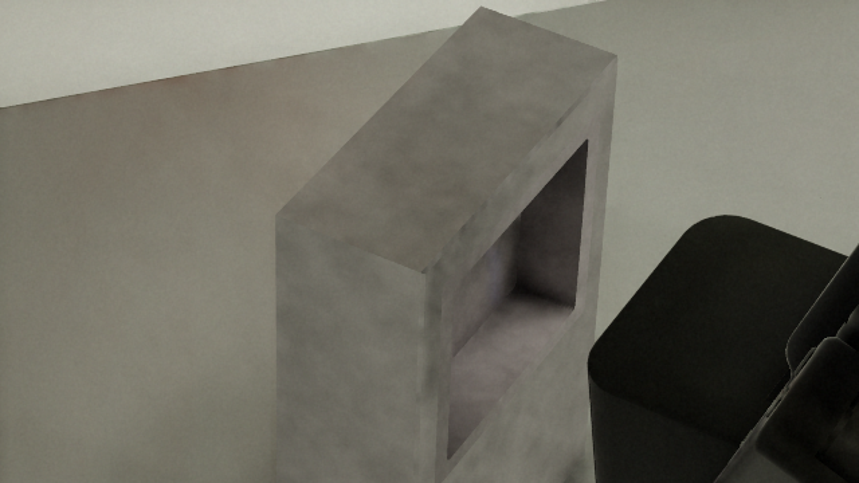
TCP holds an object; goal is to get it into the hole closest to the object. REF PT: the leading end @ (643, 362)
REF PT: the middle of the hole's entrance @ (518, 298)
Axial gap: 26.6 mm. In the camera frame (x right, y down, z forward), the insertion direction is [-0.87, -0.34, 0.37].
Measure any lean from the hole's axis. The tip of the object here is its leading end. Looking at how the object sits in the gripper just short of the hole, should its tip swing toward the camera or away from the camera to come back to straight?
Its tip should swing 5° toward the camera.

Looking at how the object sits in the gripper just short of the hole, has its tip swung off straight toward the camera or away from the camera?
Its tip has swung 5° away from the camera.

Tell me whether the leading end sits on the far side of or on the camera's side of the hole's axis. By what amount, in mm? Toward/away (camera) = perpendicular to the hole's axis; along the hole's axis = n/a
camera's side, 0.6 mm

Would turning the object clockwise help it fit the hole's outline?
Yes.

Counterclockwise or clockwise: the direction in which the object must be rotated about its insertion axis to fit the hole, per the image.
clockwise
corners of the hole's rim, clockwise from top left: (589, 135), (575, 308), (446, 463), (454, 287)
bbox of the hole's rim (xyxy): [446, 135, 589, 463]
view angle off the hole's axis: 70°
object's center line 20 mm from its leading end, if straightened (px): (745, 402)
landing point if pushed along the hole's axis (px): (512, 309)
